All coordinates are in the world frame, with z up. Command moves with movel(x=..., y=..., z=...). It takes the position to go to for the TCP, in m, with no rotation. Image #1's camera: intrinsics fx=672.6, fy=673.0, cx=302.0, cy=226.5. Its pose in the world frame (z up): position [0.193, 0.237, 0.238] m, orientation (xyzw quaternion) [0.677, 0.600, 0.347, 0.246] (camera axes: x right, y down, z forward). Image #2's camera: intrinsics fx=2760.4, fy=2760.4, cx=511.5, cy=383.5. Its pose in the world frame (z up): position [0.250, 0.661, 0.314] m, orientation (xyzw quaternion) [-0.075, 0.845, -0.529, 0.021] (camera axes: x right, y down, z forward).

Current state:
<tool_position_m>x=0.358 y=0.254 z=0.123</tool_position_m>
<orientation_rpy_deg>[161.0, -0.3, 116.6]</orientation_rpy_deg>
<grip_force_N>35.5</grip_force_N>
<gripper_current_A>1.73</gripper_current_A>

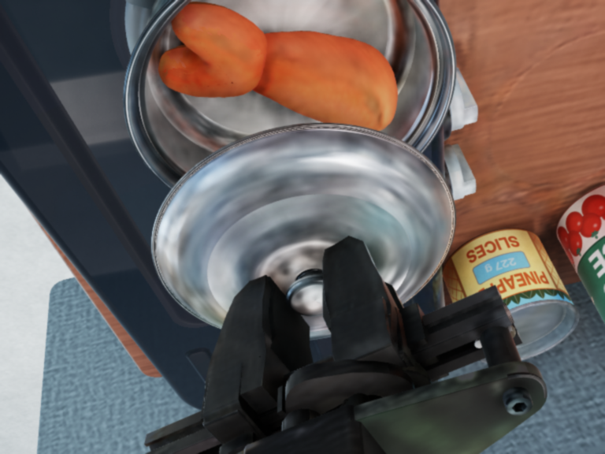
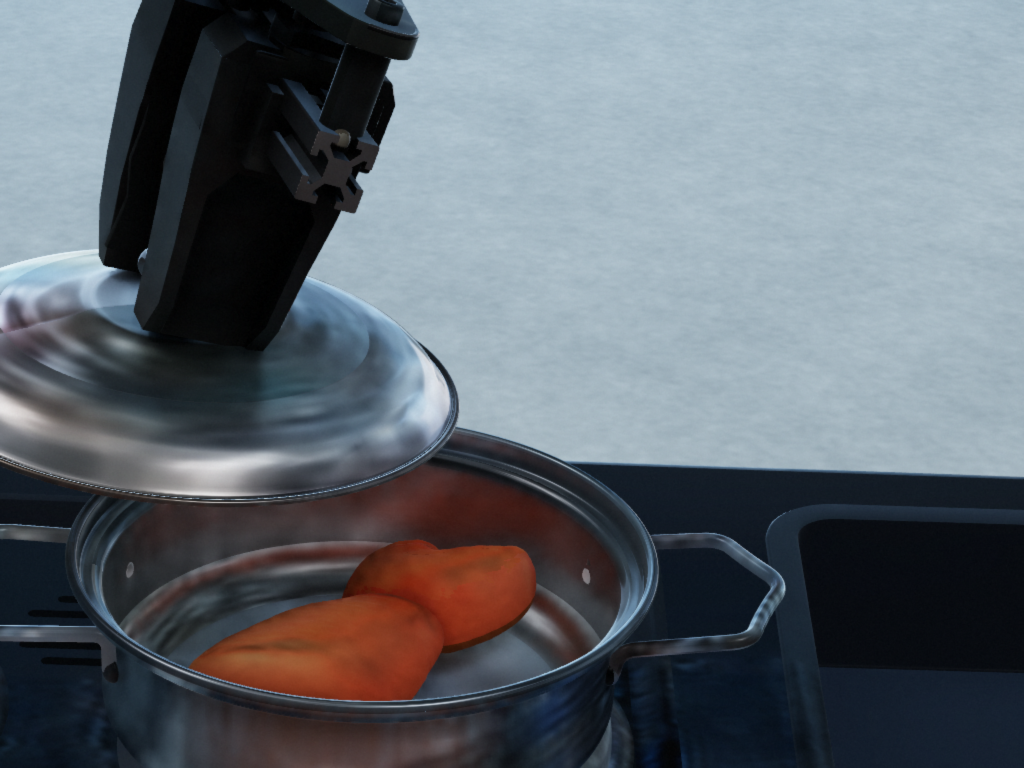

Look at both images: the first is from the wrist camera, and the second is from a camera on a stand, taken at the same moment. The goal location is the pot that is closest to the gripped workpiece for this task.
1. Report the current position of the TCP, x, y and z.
x=0.358 y=0.254 z=0.123

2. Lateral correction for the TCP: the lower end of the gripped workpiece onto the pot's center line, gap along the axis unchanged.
movel(x=0.325, y=0.256, z=0.123)

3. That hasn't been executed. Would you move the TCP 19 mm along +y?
movel(x=0.358, y=0.273, z=0.123)
